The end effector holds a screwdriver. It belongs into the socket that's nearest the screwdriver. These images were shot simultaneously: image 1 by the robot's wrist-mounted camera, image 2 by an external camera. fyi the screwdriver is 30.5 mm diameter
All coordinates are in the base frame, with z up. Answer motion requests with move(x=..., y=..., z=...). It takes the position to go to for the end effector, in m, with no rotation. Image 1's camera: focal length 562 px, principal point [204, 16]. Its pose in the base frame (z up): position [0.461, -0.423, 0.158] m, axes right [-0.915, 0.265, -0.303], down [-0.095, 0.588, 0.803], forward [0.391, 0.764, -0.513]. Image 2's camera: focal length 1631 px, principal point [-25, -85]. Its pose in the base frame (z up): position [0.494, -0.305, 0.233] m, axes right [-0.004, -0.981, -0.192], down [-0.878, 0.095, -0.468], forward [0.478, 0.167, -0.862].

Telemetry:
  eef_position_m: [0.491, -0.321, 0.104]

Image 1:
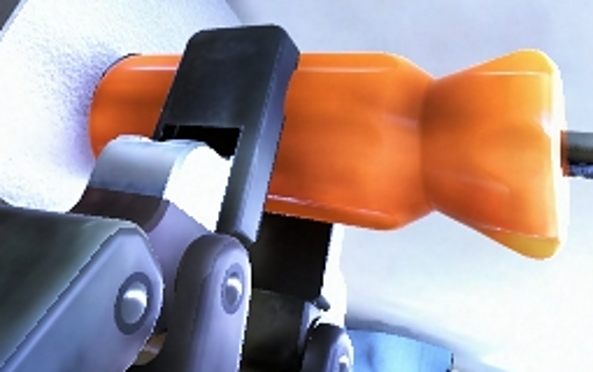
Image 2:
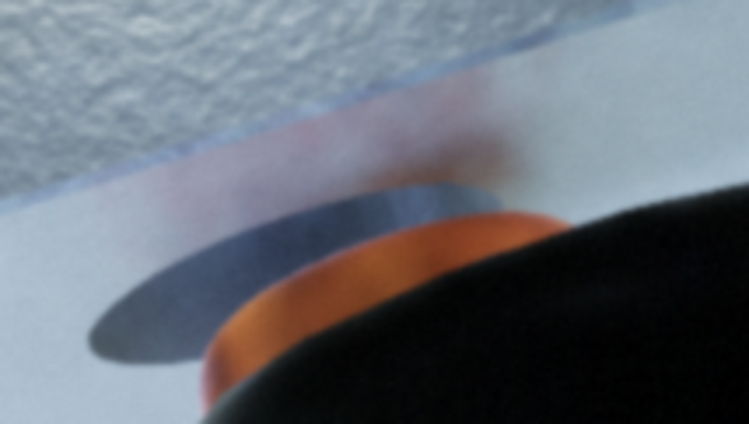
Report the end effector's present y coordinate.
-0.321 m
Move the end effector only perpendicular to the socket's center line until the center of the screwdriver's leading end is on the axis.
move(x=0.490, y=-0.316, z=0.101)
